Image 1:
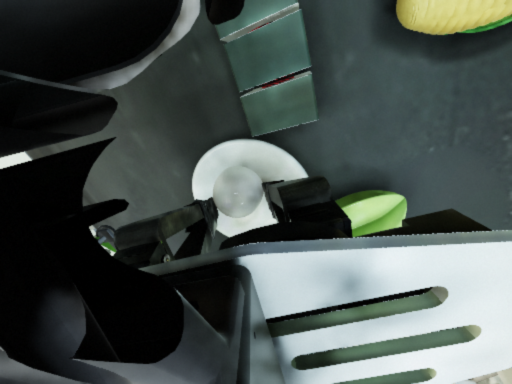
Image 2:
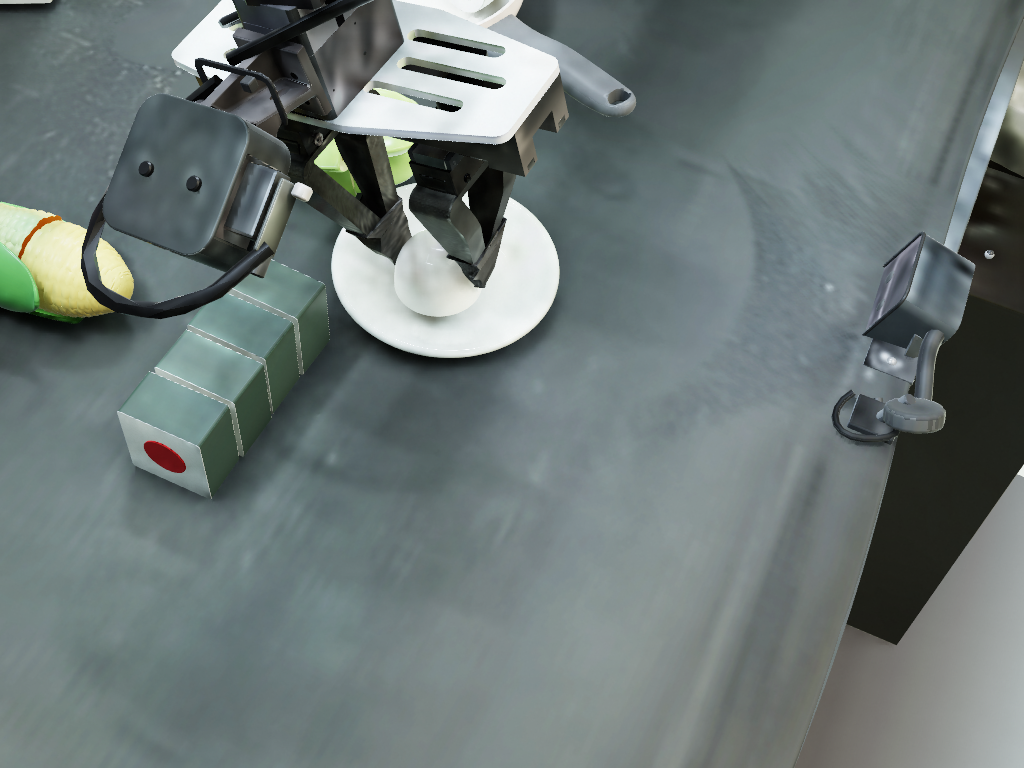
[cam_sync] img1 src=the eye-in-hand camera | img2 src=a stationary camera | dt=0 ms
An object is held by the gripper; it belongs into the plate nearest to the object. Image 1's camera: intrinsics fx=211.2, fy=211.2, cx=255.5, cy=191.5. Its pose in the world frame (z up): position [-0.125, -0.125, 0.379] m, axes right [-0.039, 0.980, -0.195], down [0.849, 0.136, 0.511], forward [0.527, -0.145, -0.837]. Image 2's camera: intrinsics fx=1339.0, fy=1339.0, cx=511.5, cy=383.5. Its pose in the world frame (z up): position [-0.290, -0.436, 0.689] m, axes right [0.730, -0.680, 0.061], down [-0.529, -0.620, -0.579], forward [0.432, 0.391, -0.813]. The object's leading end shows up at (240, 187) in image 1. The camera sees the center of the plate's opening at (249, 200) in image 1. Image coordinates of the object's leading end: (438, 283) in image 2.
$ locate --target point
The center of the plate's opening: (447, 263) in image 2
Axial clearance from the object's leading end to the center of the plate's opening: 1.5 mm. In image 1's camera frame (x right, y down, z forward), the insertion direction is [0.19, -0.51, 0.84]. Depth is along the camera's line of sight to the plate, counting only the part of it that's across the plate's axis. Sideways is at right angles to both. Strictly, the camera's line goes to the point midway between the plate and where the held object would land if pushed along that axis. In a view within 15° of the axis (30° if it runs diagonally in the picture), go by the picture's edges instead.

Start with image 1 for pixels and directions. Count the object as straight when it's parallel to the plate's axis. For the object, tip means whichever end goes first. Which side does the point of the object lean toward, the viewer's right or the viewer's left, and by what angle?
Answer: The viewer's left, 1.6°
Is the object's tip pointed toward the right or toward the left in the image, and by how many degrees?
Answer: Toward the left, 1.6°
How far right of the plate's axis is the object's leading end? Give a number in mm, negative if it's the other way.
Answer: -10.6
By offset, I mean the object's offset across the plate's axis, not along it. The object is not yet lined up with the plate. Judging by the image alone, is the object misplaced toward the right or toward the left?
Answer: Toward the left
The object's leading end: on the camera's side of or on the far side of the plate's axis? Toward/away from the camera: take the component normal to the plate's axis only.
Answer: camera's side
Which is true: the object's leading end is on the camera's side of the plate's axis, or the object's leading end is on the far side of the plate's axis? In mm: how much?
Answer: 8.2 mm to the camera's side
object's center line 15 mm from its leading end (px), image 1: (235, 198)
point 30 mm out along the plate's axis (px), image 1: (239, 223)
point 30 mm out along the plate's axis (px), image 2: (448, 217)
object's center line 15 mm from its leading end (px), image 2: (438, 260)
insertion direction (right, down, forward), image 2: [-0.06, 0.58, 0.81]
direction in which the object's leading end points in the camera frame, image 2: [-0.04, 0.60, 0.80]
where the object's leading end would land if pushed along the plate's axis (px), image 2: (438, 286)
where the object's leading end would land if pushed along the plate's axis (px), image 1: (240, 186)
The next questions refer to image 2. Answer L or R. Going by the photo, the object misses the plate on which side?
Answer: L
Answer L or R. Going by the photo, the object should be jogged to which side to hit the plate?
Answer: R
